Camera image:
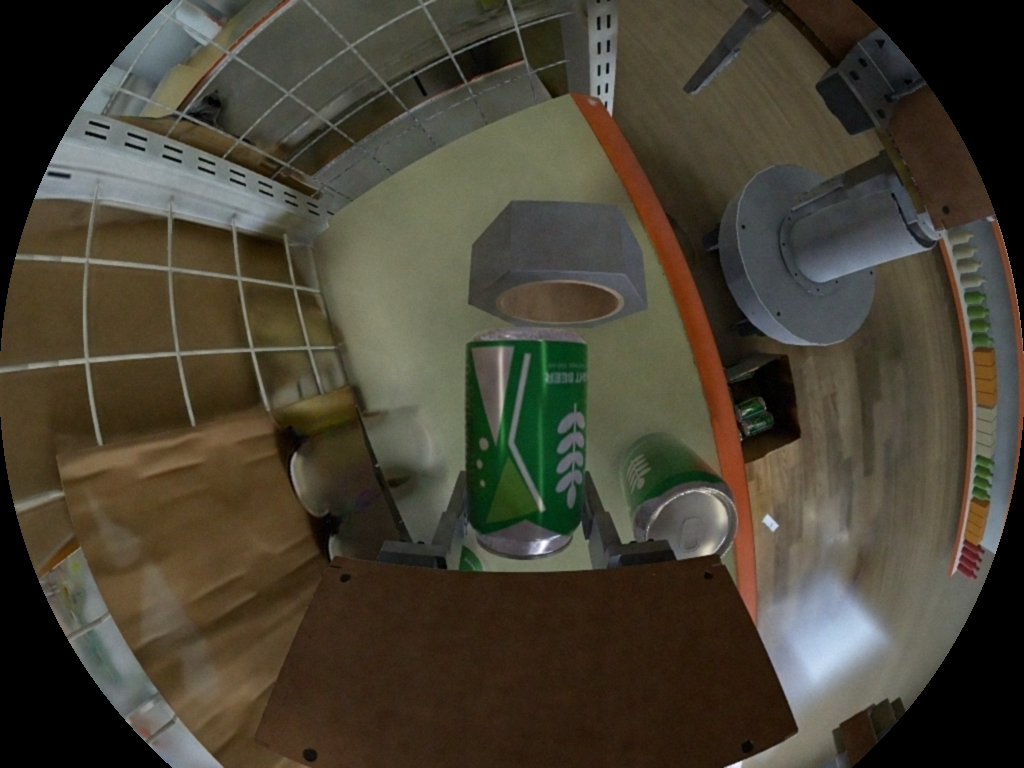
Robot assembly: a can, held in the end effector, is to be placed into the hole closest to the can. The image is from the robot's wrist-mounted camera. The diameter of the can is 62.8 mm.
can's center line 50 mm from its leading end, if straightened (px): [524, 431]

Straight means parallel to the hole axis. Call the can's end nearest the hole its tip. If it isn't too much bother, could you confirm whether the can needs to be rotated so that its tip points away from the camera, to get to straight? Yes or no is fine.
Yes

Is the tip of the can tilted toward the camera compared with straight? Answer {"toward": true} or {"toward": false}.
{"toward": true}
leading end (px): [526, 332]
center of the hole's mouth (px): [559, 305]
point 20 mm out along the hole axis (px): [560, 340]
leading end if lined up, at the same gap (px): [560, 338]

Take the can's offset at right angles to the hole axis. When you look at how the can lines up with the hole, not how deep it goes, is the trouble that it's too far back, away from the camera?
No

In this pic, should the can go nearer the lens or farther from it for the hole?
Farther
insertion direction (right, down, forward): [0.02, -0.99, 0.12]
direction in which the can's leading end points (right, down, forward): [0.01, -1.00, -0.05]
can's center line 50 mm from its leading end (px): [525, 429]
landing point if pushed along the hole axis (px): [527, 298]
